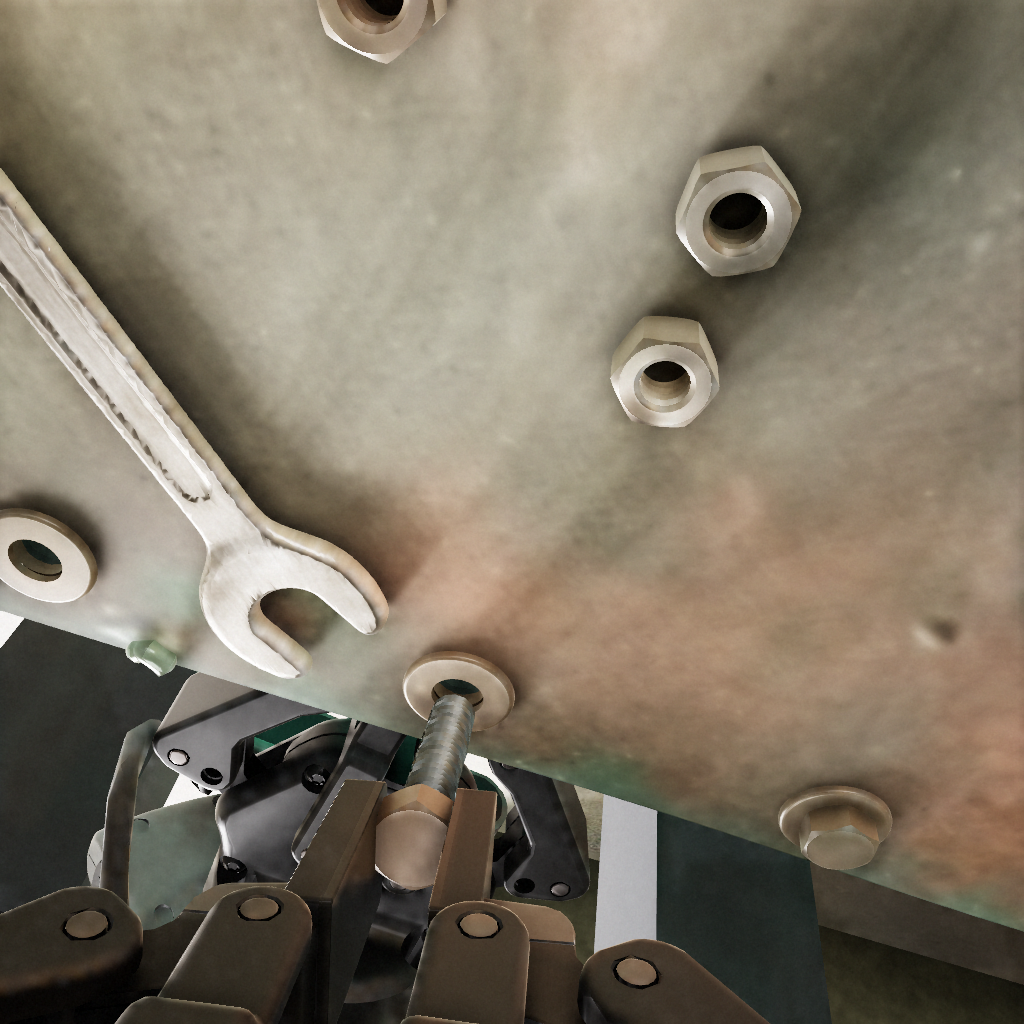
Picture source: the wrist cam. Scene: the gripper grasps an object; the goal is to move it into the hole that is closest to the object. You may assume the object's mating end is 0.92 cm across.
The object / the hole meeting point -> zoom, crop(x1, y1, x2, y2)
crop(310, 600, 580, 870)
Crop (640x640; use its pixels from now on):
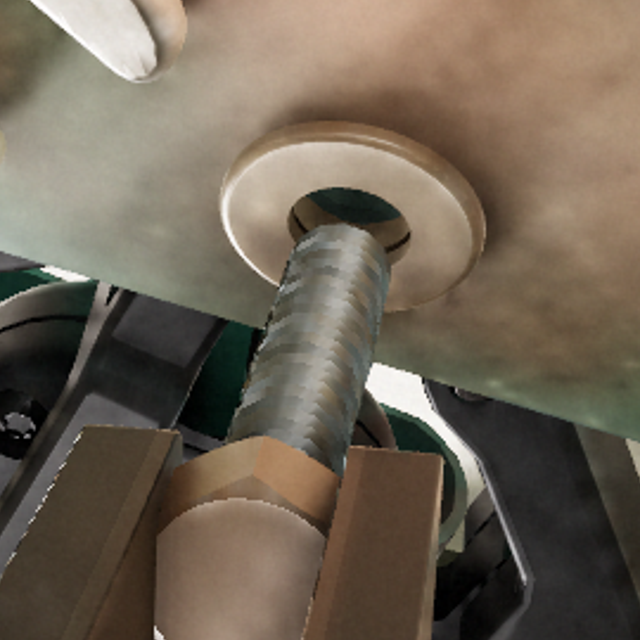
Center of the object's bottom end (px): (340, 267)
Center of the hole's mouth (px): (349, 228)
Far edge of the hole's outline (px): (340, 269)
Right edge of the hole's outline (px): (411, 243)
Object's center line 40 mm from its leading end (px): (261, 534)
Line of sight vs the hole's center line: 49 degrees
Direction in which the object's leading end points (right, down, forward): [0.08, -0.26, 0.96]
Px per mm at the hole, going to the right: 11.2
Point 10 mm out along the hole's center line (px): (329, 316)
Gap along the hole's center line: 5.1 mm
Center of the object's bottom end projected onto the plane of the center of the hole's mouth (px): (350, 223)

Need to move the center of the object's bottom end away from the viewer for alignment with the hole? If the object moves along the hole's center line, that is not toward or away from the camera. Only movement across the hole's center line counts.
Yes

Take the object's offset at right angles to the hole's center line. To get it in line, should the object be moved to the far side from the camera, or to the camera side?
To the far side from the camera, 0.7 mm.

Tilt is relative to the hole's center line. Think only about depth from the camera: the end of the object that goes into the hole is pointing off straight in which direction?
Away from the camera

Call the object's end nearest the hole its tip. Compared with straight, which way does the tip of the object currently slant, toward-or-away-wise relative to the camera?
Away from the camera
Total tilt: 22 degrees
